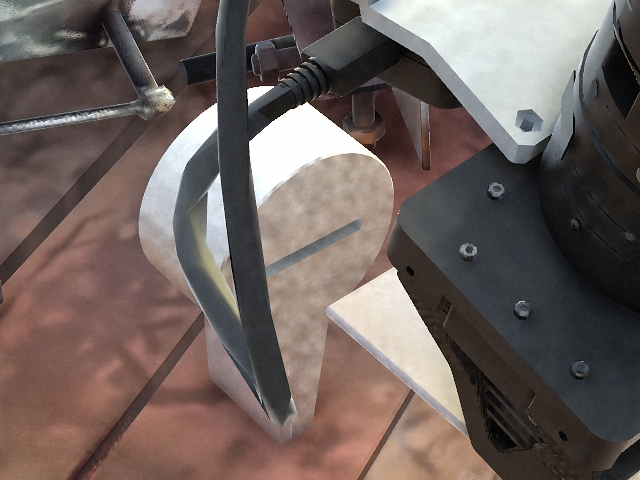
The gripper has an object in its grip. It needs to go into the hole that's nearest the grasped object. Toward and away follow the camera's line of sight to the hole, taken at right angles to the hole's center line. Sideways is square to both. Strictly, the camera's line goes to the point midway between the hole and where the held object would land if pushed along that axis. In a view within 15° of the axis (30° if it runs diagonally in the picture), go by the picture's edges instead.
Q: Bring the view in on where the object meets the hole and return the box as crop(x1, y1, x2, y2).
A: crop(220, 140, 470, 390)
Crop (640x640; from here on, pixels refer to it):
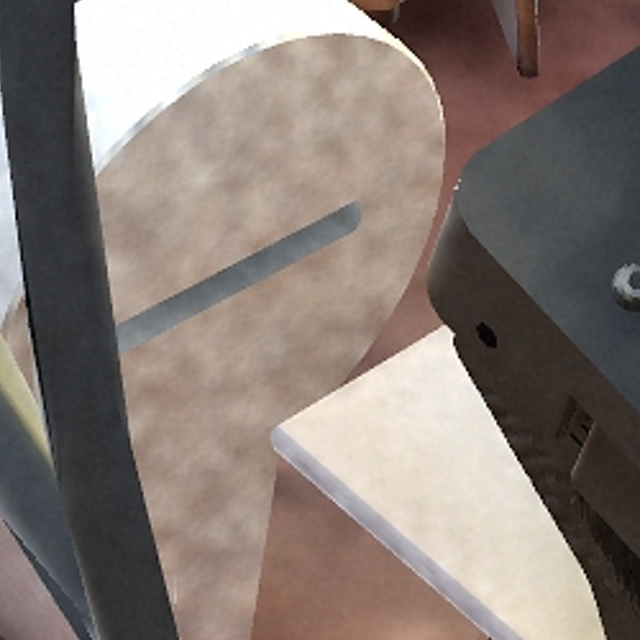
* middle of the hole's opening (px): (226, 283)
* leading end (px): (403, 357)
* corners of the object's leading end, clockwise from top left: (269, 427), (534, 269), (533, 289), (269, 448)
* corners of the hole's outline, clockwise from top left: (86, 340), (363, 196), (360, 228), (85, 372)
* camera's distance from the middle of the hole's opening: 52.5 cm
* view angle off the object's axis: 58°
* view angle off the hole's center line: 56°
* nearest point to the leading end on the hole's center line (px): (367, 402)
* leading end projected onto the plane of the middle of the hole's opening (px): (261, 238)
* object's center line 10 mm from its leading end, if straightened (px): (467, 410)
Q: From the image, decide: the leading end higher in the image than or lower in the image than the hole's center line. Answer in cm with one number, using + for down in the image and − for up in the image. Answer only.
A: -0.60
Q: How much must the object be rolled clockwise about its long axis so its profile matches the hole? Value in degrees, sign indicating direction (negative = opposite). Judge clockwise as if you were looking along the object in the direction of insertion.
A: +4
